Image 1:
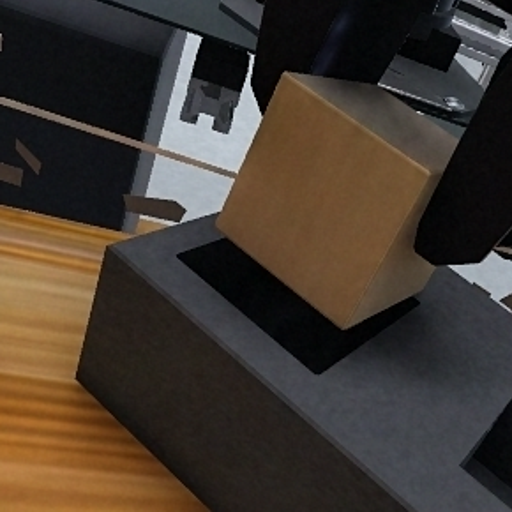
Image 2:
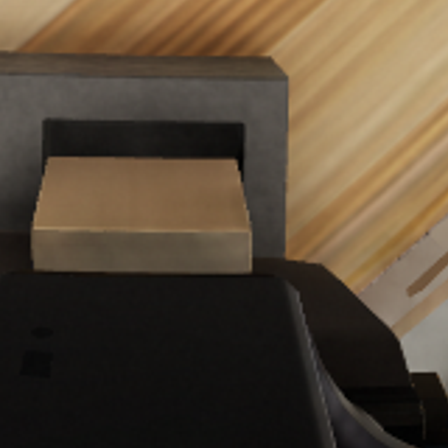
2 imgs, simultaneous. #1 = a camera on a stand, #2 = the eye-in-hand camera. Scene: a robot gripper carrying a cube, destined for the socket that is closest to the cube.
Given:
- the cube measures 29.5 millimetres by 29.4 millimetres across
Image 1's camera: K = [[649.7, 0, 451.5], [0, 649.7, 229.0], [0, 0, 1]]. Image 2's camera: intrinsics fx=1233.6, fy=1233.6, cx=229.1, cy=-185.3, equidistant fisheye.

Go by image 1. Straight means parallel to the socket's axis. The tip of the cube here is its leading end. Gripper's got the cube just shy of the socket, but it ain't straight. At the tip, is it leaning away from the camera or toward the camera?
Toward

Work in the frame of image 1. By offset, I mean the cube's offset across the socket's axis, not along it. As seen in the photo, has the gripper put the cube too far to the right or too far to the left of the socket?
It has put it too far to the right.

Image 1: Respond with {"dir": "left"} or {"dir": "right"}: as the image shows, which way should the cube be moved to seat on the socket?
{"dir": "left"}

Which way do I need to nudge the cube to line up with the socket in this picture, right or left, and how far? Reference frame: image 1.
Left, 2 mm

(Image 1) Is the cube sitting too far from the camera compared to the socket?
Yes

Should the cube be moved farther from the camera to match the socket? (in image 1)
No

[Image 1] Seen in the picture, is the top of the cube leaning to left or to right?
right

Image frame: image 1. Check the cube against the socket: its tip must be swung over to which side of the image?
Right
